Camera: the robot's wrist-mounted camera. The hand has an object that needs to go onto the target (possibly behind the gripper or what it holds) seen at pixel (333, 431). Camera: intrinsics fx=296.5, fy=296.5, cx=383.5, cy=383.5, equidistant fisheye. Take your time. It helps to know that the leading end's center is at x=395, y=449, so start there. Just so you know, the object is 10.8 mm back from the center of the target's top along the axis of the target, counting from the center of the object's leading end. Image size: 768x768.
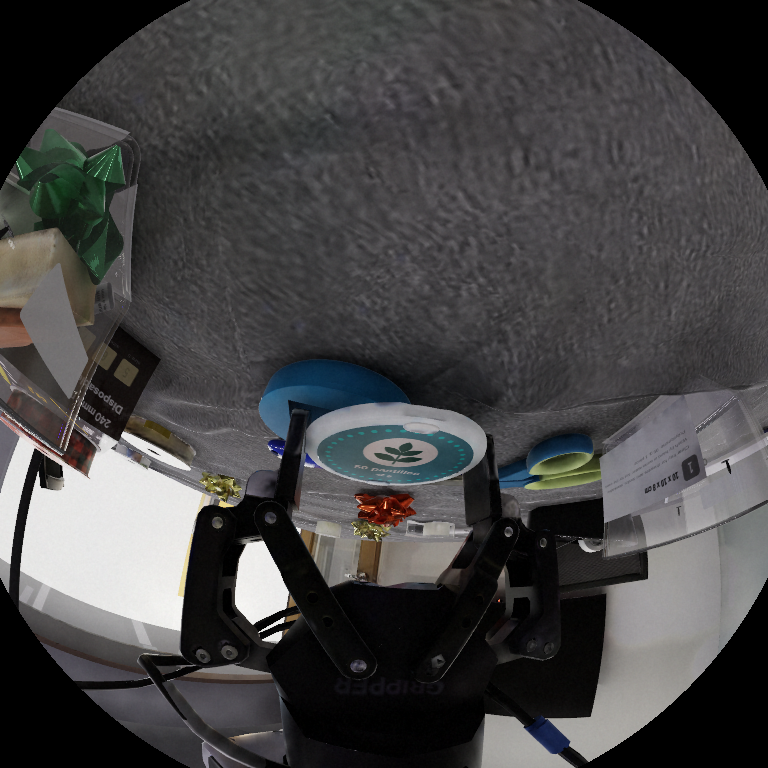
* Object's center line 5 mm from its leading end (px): x=395, y=460
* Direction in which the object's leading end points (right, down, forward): [0.04, -0.81, 0.59]
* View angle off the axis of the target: 65.7°
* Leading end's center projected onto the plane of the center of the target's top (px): x=397, y=427
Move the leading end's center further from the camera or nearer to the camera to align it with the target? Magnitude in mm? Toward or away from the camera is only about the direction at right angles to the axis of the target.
15.8 mm further
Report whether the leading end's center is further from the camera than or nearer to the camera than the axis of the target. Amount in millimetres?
15.8 mm nearer
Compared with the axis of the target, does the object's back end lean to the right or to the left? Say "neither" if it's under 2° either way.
Right
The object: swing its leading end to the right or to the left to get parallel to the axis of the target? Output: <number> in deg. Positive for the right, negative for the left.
4.3
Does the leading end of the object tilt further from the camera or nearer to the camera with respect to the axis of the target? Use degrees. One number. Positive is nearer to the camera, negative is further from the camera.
-1.2
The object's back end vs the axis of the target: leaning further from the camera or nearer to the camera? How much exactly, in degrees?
1.2° nearer
